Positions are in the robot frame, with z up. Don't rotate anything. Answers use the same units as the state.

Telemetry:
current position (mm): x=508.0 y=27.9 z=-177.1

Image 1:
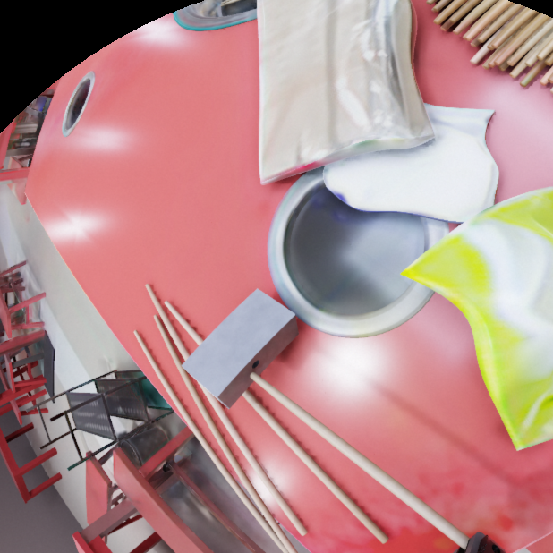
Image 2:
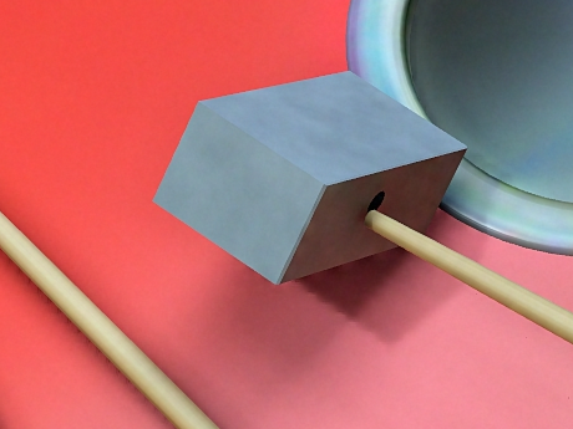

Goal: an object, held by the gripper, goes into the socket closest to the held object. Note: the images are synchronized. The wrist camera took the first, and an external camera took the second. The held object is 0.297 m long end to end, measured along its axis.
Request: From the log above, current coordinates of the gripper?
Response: x=508.0 y=27.9 z=-177.1
